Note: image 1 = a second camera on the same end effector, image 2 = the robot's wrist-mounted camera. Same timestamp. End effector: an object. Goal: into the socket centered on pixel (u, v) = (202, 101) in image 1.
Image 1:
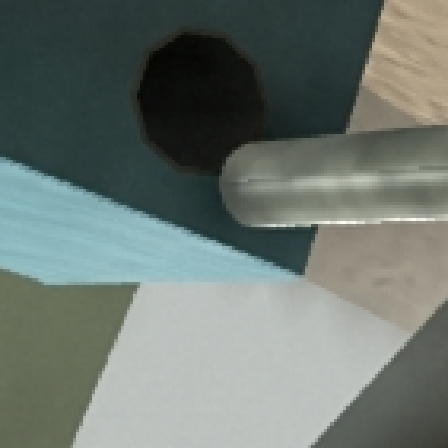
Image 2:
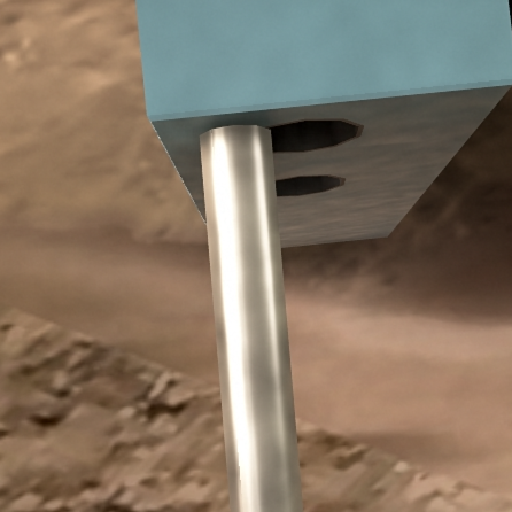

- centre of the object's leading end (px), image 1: (256, 185)
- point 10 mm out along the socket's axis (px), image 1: (259, 93)
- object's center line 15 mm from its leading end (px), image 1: (348, 178)
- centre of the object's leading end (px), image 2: (235, 135)
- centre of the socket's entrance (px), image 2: (303, 137)
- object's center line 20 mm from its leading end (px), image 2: (249, 299)
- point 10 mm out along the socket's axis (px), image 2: (311, 213)
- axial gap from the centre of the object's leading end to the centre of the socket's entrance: 0.6 mm
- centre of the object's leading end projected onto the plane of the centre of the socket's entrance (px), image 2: (235, 130)
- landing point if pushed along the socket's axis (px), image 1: (253, 185)
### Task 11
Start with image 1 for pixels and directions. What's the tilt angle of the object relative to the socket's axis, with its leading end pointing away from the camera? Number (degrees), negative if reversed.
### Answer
-1.0
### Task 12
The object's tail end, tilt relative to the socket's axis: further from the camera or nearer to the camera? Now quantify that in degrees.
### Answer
further, 1.0°
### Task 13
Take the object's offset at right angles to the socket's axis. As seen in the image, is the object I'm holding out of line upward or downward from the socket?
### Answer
downward
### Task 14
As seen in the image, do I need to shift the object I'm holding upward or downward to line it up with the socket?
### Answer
upward
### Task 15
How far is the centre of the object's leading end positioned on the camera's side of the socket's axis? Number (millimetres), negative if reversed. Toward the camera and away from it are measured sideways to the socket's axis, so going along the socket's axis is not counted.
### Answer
-4.9
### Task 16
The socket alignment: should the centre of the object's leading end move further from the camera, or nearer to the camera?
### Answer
nearer
